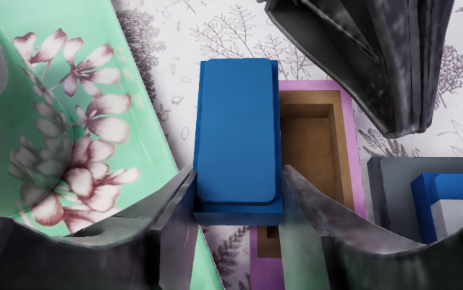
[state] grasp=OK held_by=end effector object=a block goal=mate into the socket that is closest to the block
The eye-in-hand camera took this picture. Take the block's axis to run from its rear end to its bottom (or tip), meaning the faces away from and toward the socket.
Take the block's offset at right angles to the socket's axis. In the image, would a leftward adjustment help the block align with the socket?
No

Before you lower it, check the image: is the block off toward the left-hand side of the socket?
Yes

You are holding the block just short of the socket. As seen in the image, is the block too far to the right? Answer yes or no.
No
